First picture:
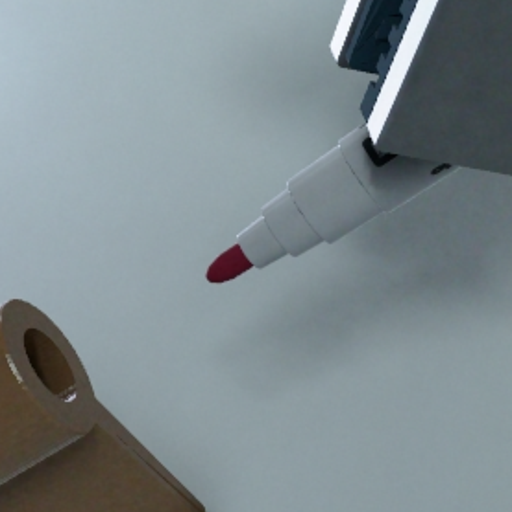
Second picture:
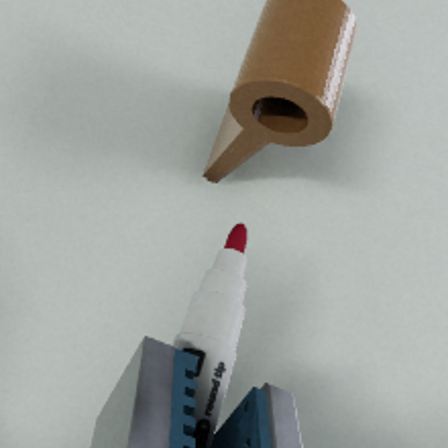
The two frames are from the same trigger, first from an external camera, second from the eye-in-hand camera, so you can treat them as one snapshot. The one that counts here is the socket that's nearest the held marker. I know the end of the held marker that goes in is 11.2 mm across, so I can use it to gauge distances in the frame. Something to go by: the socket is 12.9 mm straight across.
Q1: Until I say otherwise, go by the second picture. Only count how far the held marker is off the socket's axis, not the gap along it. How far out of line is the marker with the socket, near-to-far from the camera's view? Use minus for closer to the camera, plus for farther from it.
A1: +1.6 mm
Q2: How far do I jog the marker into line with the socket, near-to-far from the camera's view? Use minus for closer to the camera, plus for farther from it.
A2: -1.6 mm
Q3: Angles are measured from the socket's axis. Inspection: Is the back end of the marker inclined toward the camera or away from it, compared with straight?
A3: The back end is inclined 2° toward the camera.
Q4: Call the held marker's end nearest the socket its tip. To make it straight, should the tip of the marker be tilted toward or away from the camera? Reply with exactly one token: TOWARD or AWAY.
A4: TOWARD
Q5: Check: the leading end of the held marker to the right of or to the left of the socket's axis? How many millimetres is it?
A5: Left, 0.8 mm
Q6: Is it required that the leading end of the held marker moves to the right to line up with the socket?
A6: Yes
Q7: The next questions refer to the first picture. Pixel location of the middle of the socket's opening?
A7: (50, 364)
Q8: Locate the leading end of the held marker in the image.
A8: (207, 279)
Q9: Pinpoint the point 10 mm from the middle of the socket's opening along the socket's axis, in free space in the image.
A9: (102, 332)
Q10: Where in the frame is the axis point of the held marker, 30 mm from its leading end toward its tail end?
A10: (383, 163)
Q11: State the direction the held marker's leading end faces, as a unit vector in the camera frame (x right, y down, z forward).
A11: [-0.76, 0.54, 0.35]
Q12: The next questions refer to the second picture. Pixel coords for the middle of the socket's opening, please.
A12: (279, 115)
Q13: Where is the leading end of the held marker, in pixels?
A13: (242, 224)
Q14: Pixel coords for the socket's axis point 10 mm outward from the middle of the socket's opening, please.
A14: (268, 150)
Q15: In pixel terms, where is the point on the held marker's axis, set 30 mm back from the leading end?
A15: (201, 360)
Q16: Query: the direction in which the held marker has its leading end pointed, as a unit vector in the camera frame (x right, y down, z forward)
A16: [0.28, -0.93, 0.23]
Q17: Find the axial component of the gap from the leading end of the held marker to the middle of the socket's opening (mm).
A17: 28.0 mm
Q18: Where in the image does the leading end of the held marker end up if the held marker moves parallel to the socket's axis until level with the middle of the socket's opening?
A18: (275, 118)
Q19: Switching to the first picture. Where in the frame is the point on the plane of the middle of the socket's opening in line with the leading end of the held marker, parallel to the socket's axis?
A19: (57, 372)
